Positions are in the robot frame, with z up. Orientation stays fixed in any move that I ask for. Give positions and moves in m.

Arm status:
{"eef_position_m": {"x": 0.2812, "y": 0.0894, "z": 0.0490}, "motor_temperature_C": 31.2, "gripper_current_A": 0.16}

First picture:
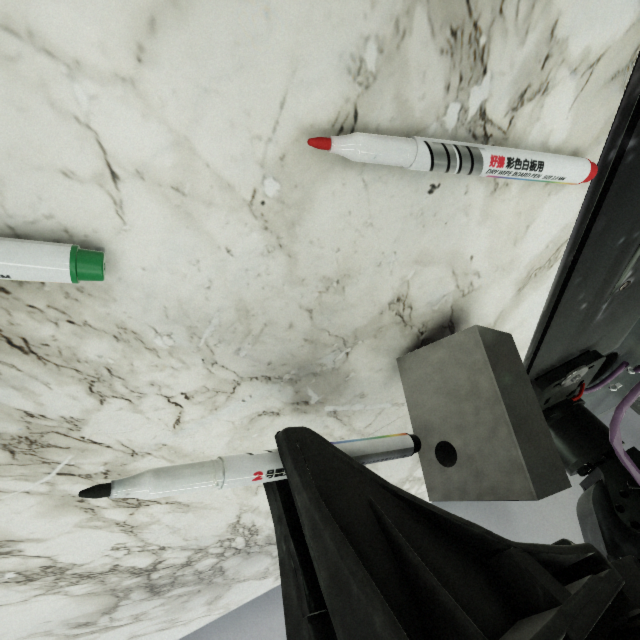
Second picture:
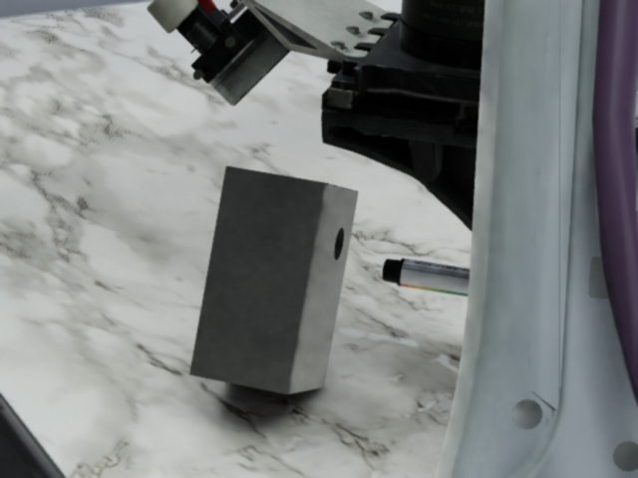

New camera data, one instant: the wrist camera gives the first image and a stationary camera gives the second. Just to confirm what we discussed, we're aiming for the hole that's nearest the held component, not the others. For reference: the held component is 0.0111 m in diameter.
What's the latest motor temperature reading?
31.2 C

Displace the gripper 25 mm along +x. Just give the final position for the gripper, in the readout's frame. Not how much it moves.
{"x": 0.3062, "y": 0.0894, "z": 0.0490}
